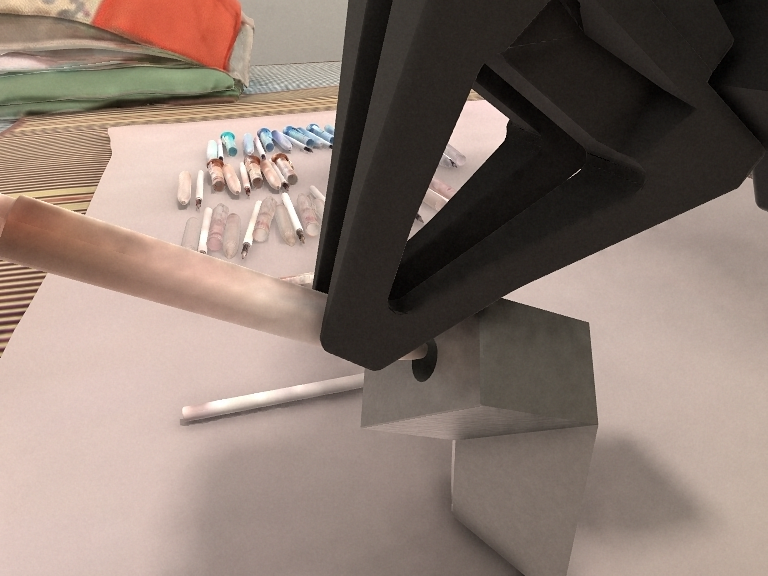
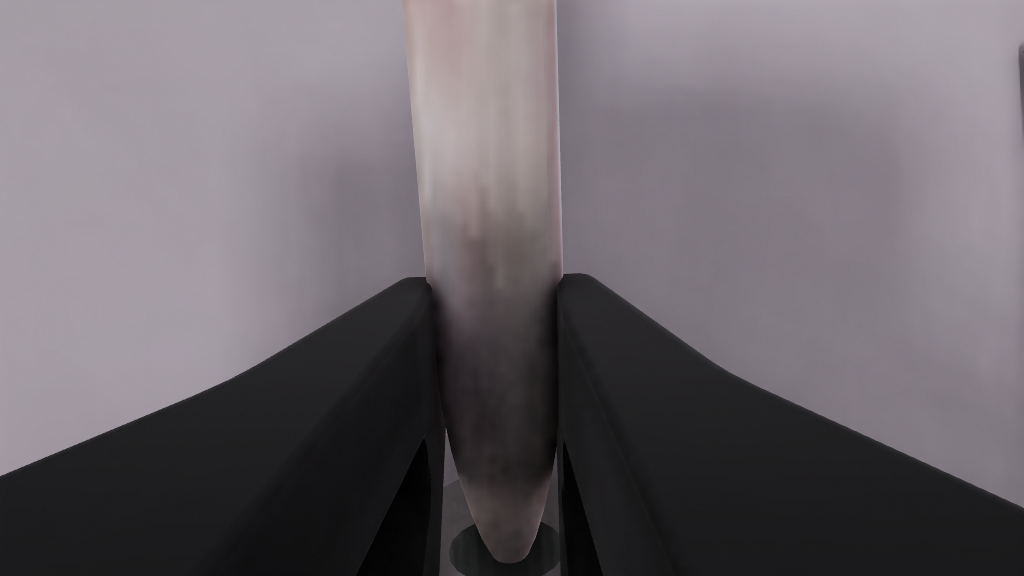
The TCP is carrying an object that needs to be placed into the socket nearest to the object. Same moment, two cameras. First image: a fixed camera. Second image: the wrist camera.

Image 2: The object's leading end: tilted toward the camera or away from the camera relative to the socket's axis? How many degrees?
away, 4°
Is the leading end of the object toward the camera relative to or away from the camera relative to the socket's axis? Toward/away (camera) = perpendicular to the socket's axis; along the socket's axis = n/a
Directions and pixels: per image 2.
toward
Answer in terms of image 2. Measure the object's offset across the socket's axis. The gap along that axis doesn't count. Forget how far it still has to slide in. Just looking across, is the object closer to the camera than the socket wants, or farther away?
closer
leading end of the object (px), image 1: [423, 350]
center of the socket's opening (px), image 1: [424, 358]
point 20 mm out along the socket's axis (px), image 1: [345, 342]
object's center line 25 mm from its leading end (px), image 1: [325, 321]
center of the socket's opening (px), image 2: [506, 548]
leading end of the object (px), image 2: [509, 551]
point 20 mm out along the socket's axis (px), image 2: [494, 351]
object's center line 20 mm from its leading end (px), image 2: [499, 357]
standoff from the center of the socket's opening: 0.9 mm
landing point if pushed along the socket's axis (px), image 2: [510, 559]
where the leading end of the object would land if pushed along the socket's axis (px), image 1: [426, 351]
